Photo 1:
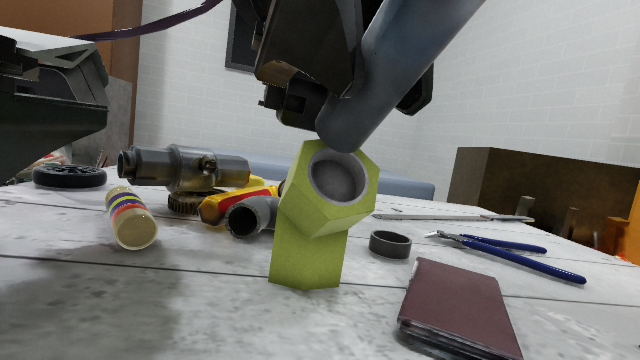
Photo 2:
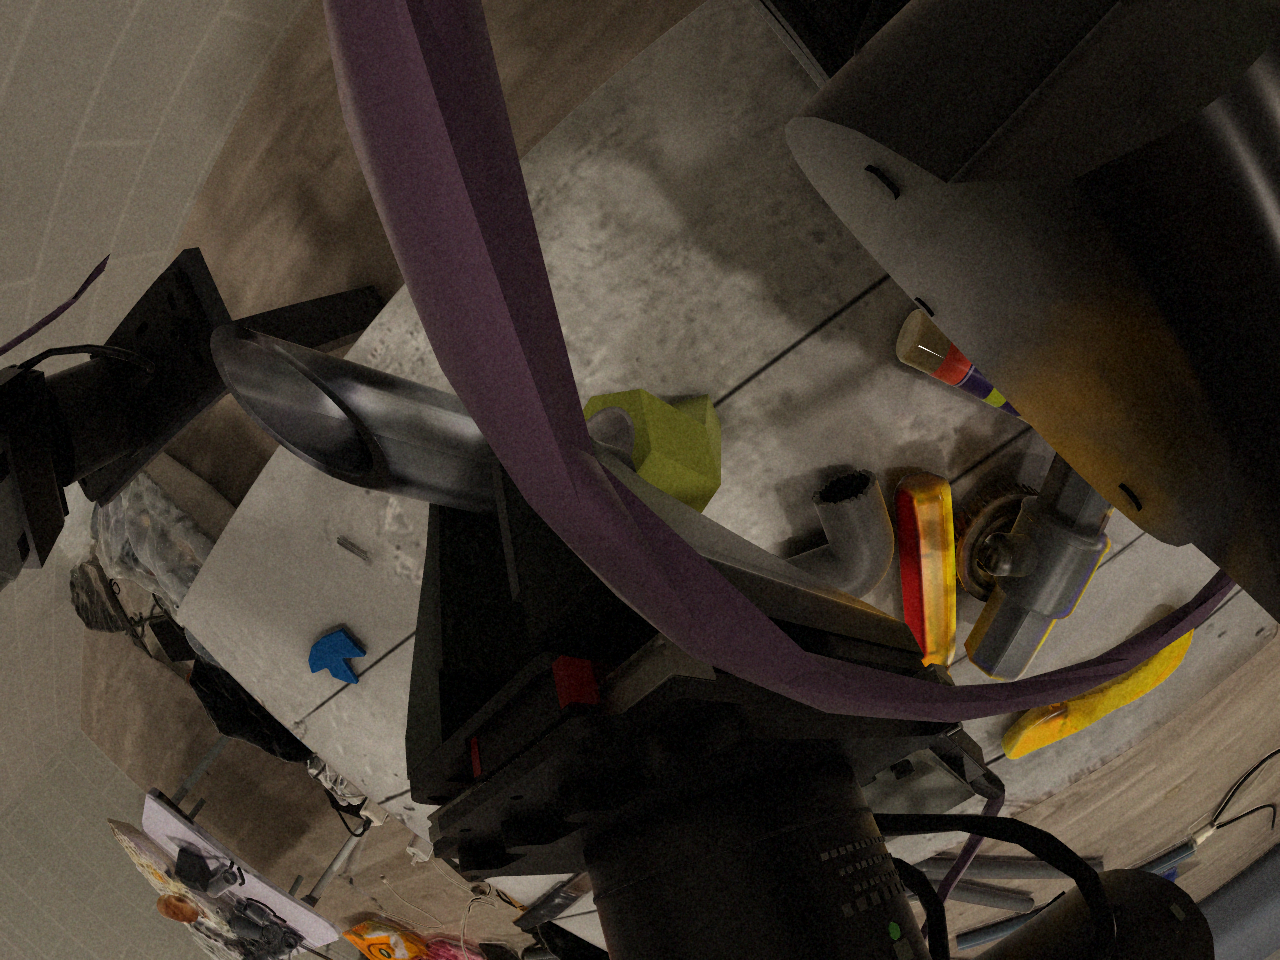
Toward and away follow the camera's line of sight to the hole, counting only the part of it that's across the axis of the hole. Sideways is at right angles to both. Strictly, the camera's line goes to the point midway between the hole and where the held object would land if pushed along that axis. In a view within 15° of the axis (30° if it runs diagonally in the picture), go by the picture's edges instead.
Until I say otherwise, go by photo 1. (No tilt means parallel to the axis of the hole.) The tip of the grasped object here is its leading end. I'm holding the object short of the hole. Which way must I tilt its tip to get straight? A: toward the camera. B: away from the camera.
B

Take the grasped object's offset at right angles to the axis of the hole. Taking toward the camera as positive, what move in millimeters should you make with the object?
17 mm

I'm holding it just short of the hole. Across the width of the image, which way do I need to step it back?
To the right.
